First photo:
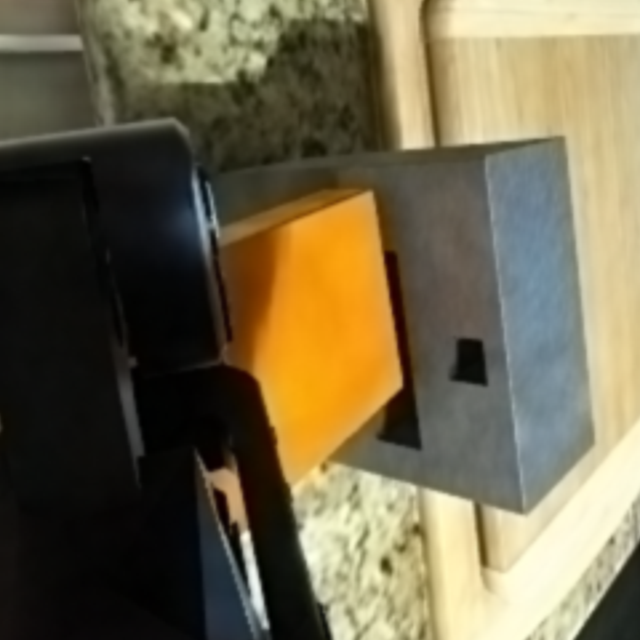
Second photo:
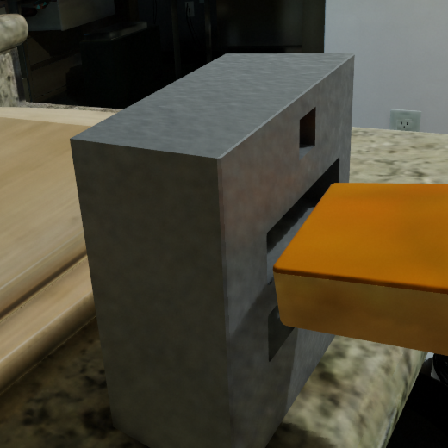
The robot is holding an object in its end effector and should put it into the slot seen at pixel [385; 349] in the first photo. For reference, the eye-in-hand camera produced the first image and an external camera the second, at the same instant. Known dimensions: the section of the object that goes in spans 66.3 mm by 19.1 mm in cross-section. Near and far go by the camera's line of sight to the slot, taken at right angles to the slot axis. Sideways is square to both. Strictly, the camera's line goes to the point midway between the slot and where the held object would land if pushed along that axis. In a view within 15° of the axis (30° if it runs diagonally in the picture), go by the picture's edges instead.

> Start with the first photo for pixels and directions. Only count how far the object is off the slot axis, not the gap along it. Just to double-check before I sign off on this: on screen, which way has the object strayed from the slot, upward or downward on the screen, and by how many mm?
Upward, 20.6 mm
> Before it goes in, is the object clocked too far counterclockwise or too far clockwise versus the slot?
clockwise
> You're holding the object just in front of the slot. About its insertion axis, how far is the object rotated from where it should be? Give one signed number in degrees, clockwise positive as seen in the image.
+2°
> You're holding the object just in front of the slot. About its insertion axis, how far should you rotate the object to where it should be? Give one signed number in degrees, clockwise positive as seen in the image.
-2°
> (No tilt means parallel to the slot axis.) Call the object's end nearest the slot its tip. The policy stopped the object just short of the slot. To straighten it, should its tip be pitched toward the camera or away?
Its tip should be pitched toward the camera.
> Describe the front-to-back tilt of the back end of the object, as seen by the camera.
Leaning toward the camera
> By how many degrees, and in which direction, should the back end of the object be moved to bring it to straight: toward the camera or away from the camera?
5°, away from the camera
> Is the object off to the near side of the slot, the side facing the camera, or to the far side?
near
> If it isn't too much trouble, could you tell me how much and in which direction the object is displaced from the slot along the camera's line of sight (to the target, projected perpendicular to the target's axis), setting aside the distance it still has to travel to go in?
11.4 mm toward the camera
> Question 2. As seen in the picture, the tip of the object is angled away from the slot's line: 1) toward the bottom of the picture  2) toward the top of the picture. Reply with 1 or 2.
2
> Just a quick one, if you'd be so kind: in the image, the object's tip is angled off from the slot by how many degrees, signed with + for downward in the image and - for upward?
-7°
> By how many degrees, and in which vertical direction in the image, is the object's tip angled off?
7° up
